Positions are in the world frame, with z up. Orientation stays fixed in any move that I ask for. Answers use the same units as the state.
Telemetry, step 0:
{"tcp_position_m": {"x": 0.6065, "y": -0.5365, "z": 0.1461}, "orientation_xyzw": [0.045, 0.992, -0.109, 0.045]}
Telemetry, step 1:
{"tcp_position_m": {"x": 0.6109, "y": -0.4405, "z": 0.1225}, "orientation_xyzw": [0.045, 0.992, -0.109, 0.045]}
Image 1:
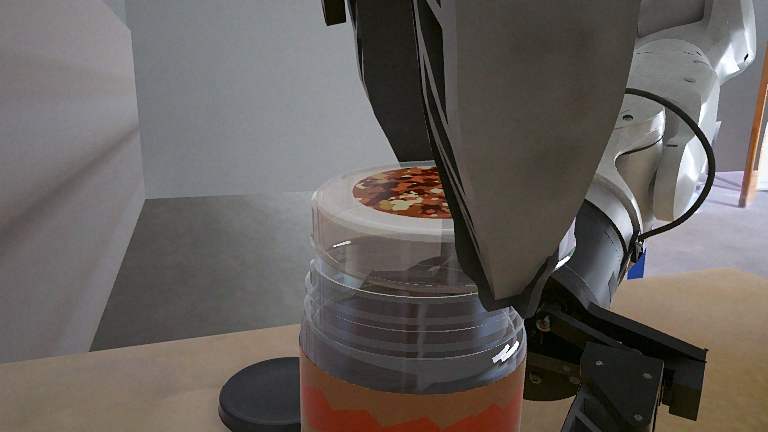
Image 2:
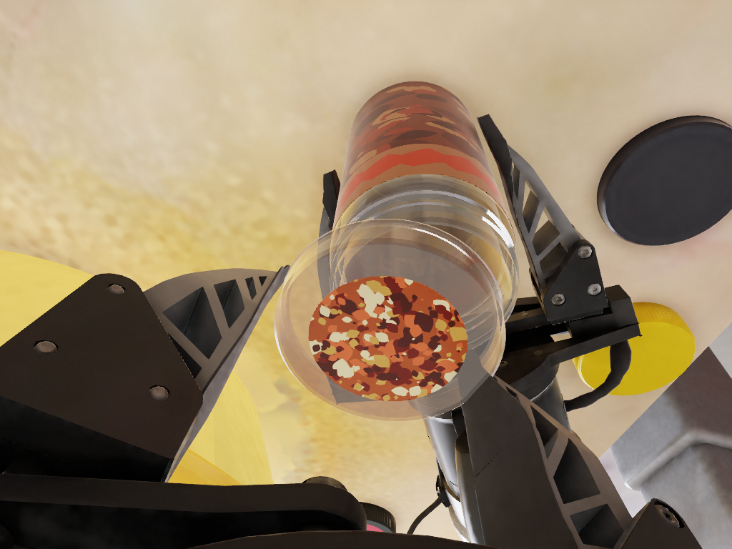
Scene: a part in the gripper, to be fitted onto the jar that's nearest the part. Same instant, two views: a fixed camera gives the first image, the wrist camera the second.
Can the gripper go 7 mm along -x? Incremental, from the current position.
{"x": -0.0070, "y": 0.0000, "z": 0.0000}

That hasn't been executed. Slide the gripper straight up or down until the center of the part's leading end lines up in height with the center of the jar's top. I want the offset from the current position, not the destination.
{"x": 0.0000, "y": 0.0000, "z": -0.0102}
